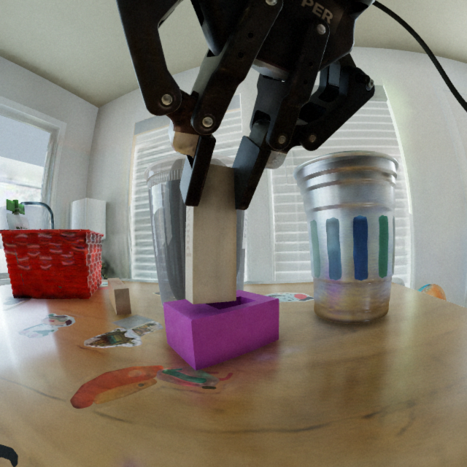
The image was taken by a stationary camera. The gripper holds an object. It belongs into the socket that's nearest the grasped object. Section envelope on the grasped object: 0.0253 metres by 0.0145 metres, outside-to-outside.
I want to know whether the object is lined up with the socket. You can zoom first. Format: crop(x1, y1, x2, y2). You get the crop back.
crop(70, 110, 310, 350)
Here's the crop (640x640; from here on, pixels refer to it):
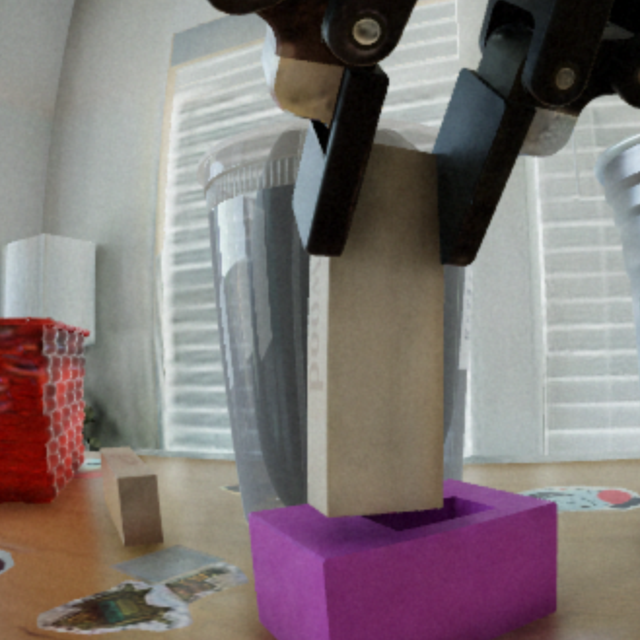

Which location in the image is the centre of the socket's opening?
(429, 512)

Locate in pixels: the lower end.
(374, 507)

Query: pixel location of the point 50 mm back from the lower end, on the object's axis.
(375, 269)

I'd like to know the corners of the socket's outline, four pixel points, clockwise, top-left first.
(359, 515), (453, 496), (497, 507), (398, 531)

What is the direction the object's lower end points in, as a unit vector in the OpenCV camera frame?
[0.00, 1.00, -0.09]

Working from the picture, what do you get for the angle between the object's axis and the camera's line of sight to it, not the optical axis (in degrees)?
78°

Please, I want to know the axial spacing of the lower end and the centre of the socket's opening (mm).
4.6 mm

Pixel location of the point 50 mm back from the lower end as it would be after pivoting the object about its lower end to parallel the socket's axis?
(365, 268)

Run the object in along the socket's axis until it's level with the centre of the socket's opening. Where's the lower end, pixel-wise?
(375, 527)

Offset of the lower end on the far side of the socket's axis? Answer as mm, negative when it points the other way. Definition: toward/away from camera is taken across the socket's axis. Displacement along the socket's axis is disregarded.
-11.1

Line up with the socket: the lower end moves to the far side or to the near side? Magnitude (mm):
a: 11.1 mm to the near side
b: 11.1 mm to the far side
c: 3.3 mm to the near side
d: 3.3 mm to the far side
b

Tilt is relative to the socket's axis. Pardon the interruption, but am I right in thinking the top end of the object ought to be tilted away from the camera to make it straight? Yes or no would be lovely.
No

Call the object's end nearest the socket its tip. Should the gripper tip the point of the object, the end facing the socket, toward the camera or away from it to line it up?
Away from it

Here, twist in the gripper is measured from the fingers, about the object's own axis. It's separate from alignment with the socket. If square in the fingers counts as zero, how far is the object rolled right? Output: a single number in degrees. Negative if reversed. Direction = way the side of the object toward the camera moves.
1

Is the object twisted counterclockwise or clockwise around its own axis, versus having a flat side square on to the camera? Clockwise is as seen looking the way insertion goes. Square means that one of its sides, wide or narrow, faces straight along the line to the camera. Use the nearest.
counterclockwise

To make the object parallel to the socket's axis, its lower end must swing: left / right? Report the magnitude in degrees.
right, 2°

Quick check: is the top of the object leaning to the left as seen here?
No.

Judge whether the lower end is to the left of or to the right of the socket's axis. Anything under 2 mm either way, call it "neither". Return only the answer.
left

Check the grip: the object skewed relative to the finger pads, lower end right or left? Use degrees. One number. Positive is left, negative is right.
1

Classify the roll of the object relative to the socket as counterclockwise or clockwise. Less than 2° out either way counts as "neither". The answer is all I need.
clockwise
